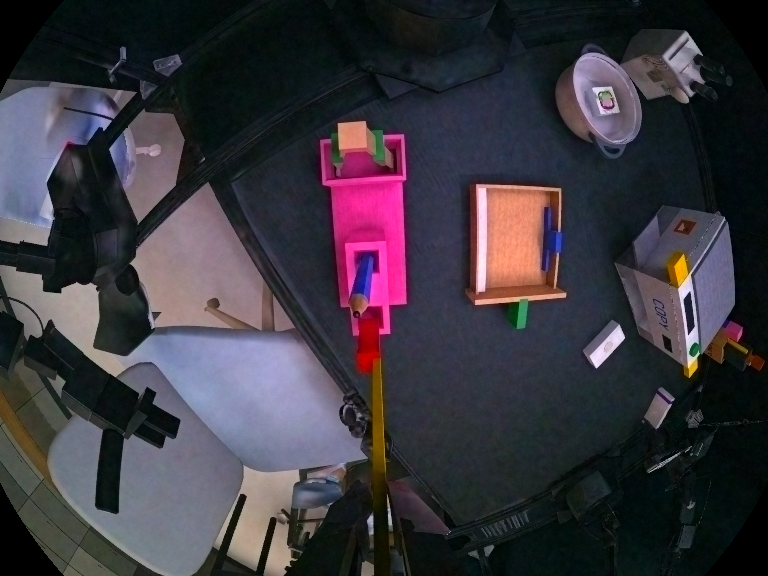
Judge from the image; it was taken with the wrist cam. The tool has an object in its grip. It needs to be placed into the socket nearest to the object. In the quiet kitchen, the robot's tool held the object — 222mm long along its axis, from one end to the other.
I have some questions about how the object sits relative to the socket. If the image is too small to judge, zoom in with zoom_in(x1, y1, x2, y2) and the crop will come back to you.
zoom_in(320, 260, 420, 360)
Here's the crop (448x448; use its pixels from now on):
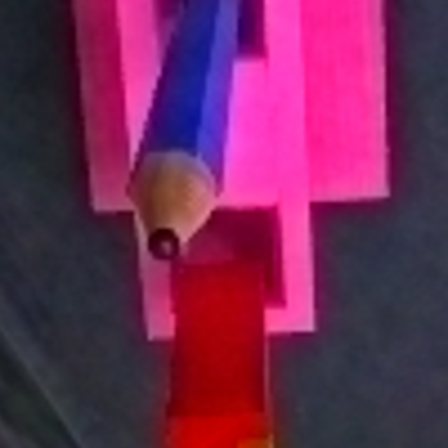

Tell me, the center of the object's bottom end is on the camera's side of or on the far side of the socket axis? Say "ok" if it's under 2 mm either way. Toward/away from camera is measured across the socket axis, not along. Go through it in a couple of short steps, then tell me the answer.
Leading end at [224, 298], socket at [225, 258]
Gap along the axis ≈ 11.6 mm
Pushed straight in, it lands at [226, 273]
Its miss has a component of 15.3 px away from the camera
Scale that way ≈ 4.63 px/mm
Offset = 15.3 / 4.63 = 3.3 mm
=> Far side
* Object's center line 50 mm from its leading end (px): [221, 427]
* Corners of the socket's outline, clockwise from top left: [165, 209], [278, 203], [283, 306], [174, 311]
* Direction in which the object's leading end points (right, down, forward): [-0.03, -0.28, 0.96]
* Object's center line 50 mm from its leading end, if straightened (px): [215, 433]
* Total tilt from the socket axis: 2°
